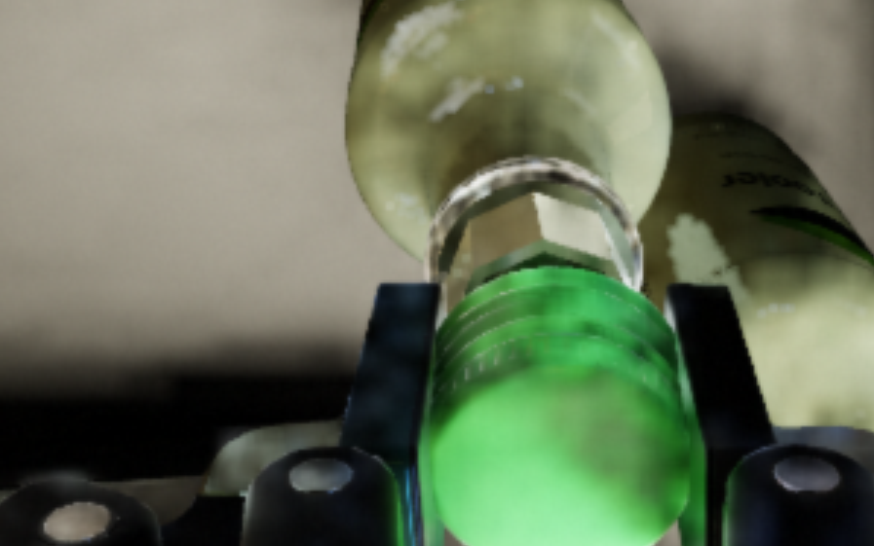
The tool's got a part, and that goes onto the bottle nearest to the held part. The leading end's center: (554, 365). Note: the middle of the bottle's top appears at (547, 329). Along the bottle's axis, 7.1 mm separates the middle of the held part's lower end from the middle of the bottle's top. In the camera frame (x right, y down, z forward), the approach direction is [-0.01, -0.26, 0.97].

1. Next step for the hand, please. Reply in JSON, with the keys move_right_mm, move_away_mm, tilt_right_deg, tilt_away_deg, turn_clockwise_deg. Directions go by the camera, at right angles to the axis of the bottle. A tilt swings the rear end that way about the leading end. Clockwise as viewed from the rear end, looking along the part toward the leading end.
{"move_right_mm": -0.1, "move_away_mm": -0.6, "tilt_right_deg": 6, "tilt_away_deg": -9, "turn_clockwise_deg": 0}
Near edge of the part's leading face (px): (532, 259)
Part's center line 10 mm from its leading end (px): (556, 428)
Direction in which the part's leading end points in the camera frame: [0.06, -0.42, 0.90]
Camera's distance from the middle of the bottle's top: 17.0 cm
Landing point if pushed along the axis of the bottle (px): (548, 334)
